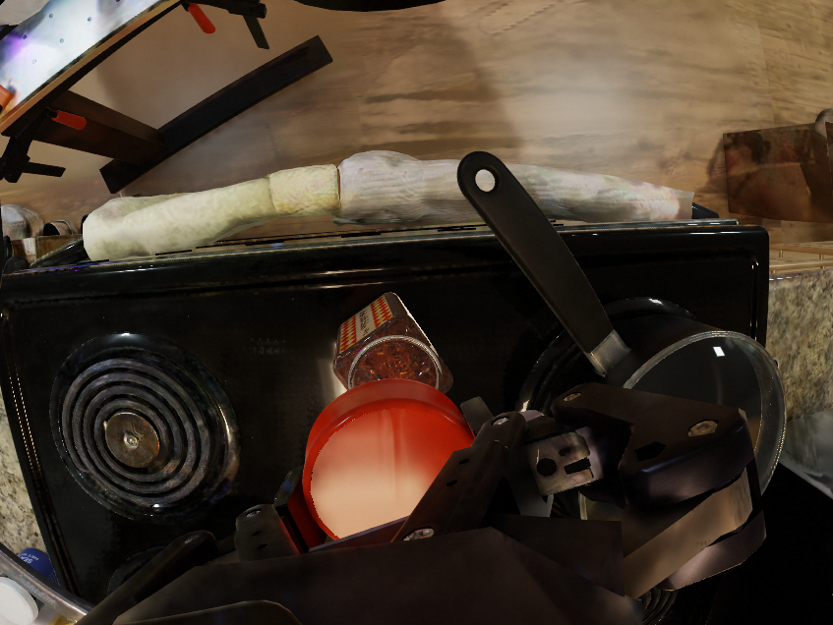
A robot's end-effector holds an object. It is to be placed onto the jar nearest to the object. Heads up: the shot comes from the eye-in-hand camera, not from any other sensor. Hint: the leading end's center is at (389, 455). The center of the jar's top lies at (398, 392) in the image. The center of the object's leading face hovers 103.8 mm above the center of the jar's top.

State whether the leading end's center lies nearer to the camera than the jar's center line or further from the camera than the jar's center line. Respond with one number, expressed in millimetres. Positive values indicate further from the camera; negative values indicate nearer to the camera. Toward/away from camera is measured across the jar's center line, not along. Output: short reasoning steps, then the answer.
Leading end at (389, 455), jar at (398, 392)
Gap along the axis ≈ 103.8 mm
Pushed straight on, it lands at (376, 371)
Its miss has a component of 25.0 px nearer to the camera
Scale that way ≈ 1.78 px/mm
Offset = 25.0 / 1.78 = 14.0 mm
Answer: -14.0
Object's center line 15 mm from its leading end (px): (393, 476)
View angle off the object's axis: 26°
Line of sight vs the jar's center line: 19°
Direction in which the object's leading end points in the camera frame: [-0.01, -0.11, 0.99]
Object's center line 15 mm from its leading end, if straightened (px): (392, 476)
